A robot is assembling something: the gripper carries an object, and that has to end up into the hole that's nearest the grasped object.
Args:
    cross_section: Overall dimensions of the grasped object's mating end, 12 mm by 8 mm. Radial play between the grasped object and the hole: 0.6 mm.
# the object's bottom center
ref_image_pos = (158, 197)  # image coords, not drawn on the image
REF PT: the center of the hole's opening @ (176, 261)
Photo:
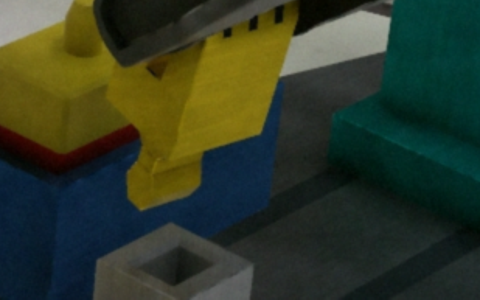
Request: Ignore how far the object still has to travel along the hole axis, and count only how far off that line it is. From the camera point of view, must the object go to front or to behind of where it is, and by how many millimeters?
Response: To behind, 2.2 mm

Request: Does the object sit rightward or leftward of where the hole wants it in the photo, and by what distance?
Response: Leftward, 4.7 mm

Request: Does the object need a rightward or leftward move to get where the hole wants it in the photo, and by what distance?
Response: Rightward, 4.7 mm

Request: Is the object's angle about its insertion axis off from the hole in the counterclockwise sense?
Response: No.

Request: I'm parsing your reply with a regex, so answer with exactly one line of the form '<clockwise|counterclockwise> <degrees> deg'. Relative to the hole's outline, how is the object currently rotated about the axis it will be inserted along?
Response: clockwise 11 deg

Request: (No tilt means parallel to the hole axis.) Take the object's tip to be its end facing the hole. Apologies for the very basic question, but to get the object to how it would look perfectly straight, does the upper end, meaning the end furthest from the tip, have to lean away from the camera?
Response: Yes
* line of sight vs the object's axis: 53°
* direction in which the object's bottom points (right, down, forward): [-0.25, 0.79, 0.56]

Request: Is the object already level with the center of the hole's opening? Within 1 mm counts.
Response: no
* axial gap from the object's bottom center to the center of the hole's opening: 1.44 cm
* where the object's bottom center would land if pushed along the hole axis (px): (150, 264)
